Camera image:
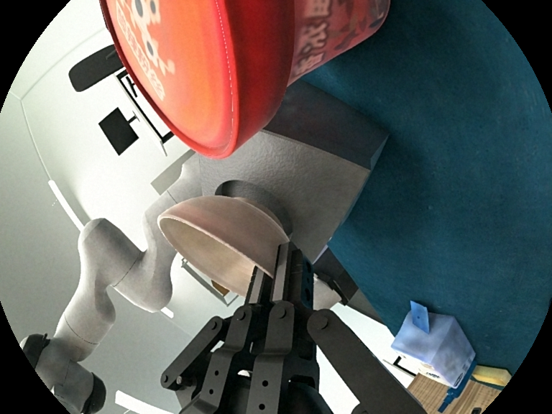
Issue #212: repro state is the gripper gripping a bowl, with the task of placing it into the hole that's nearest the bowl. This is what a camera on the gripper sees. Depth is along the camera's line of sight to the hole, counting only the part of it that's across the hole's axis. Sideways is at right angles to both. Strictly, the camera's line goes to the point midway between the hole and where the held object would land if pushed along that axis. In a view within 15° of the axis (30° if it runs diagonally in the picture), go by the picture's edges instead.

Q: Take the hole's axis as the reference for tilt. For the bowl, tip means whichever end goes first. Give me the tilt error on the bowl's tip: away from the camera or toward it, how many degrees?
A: Toward the camera, 6°
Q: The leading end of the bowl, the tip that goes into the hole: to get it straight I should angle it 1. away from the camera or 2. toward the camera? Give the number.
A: 1
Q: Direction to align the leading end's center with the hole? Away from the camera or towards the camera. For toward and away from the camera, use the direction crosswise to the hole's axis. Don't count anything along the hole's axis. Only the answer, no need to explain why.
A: away
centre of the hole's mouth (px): (251, 218)
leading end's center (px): (254, 221)
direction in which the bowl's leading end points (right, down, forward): [0.42, -0.69, 0.59]
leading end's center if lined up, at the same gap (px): (249, 221)
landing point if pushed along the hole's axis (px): (257, 217)
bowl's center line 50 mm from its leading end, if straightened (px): (225, 268)
